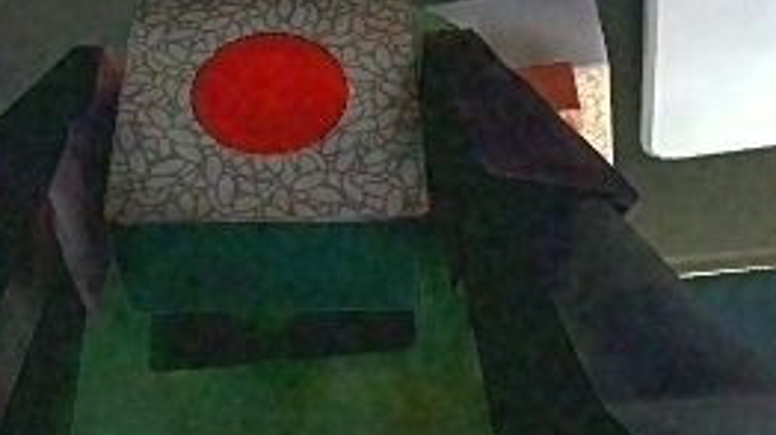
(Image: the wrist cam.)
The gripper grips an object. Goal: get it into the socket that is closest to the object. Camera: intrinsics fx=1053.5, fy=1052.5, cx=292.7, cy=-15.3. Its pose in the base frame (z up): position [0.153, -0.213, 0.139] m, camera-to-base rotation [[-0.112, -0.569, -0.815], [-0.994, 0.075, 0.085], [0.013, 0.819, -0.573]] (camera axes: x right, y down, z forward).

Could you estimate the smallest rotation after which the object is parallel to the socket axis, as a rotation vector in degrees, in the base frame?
[2, -10, 14]
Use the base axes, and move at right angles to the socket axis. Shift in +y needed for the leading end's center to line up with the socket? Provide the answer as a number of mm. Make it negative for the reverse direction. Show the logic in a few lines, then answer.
Move right ≈ -3.3 mm, along [0.17, -0.99, 0.01]
Move down in the image ≈ 0.7 mm, along [0.00, 0.01, 1.00]
y: -3.3 × -0.99 + 0.7 × 0.01 = 3.3 mm
=> 3.3
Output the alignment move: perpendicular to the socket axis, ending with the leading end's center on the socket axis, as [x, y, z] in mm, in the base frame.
[-0.5, 3.3, 0.7]
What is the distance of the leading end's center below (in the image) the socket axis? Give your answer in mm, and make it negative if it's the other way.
-0.7
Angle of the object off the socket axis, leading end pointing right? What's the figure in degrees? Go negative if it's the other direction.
-14
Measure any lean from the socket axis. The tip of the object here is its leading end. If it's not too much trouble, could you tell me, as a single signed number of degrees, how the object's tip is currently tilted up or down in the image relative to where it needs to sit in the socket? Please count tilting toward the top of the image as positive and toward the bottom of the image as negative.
-10°
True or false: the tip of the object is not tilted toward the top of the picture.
True
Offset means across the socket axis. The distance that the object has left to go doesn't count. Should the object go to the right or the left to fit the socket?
It should go to the left.
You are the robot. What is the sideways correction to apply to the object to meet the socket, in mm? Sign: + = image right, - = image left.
-3.3 mm
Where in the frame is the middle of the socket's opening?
(277, 227)
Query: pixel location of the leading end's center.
(275, 188)
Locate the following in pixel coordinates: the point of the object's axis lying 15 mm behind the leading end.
(271, 119)
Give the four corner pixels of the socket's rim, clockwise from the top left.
(162, 129), (395, 94), (416, 347), (147, 373)
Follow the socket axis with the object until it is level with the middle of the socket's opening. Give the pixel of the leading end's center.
(299, 220)
